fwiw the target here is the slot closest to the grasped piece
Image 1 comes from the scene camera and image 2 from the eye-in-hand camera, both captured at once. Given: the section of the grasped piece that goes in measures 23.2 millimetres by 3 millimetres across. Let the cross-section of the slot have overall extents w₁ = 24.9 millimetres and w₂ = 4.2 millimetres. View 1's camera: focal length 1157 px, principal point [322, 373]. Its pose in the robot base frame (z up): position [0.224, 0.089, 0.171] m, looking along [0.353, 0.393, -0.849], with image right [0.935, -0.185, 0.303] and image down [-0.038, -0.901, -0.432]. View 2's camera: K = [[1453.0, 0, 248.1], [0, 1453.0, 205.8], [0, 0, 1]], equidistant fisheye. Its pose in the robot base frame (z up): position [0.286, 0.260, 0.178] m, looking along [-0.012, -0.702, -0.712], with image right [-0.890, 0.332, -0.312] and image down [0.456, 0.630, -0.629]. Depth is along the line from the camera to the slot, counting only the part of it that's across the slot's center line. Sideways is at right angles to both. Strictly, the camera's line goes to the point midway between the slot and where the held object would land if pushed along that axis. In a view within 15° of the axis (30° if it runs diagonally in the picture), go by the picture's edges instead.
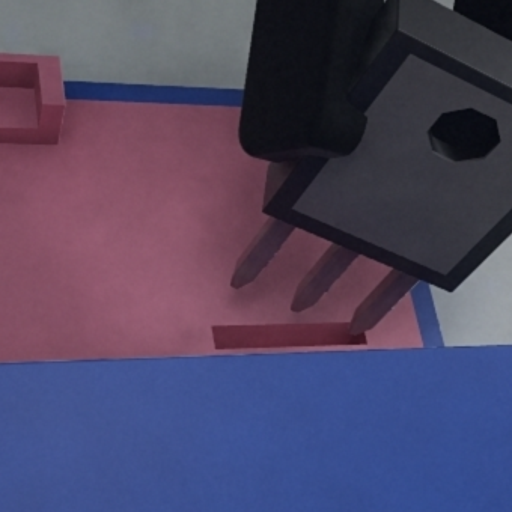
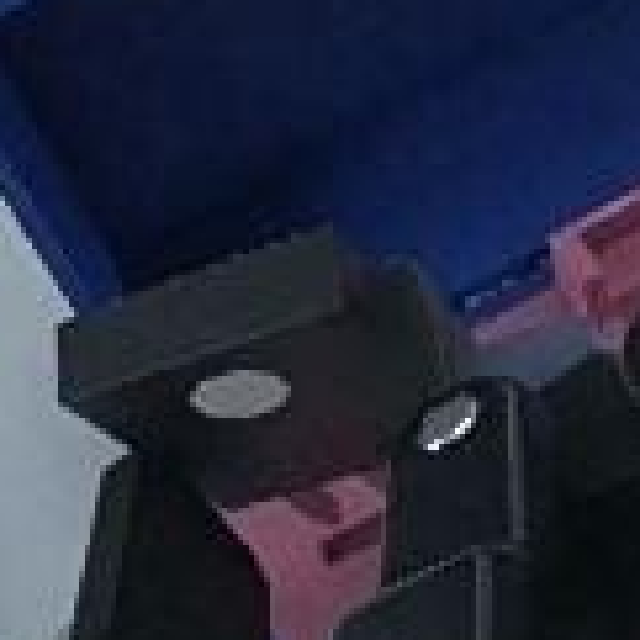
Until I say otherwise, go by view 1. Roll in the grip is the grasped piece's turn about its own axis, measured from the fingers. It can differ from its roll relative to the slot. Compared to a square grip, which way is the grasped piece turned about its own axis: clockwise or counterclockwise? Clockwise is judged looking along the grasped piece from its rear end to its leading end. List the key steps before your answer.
Across its leading end, its midline runs from [229, 283] to [356, 334]
Square in the fingers, that would run from [229, 300] to [354, 317]
So it's rolled about 16° clockwise
Final answer: clockwise
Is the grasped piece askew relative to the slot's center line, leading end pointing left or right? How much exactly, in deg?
7° left
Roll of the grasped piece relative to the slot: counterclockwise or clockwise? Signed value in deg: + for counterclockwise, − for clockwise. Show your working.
Across its leading end, its midline runs from [229, 283] to [356, 334]
Matched to the slot, that would run from [229, 302] to [354, 315]
So it's rolled about 18° clockwise
Final answer: -18
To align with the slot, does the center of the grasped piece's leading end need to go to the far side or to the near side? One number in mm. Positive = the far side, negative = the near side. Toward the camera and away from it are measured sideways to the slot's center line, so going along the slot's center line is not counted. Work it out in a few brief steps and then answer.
View 1: leading end at [294, 309], slot at [291, 335]
View 2: leading end at [412, 496], slot at [410, 510]
Let g be the gap along the axis, d the offset away from view 1's camera, and s the offset to the right in view 1
s ≈ -1.7 mm
In view 1 it looks 3.6 mm out along the axis: 0.54 g + 0.84 d + 0.01 s = 3.6
In view 2 it looks 1.4 mm out along the axis: 0.52 g - 0.7 d + 0.5 s = 1.4
Solving: g = 5.4 mm, d = 0.8 mm
Final answer: -0.8
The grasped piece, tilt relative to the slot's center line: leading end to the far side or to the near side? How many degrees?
11° to the near side
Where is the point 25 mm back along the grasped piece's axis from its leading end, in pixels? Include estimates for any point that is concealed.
[379, 209]
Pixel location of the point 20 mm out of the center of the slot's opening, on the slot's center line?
[331, 269]
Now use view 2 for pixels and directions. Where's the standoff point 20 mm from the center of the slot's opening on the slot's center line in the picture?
[371, 429]
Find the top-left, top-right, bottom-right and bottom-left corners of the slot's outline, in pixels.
[315, 542], [491, 452], [505, 477], [327, 568]
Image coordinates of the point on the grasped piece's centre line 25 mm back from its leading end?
[324, 425]
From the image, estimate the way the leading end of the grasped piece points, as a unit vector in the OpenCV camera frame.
[0.47, 0.47, 0.75]
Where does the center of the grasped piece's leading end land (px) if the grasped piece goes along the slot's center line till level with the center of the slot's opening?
[421, 517]
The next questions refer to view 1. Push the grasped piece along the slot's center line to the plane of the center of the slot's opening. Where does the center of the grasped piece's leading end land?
[284, 326]
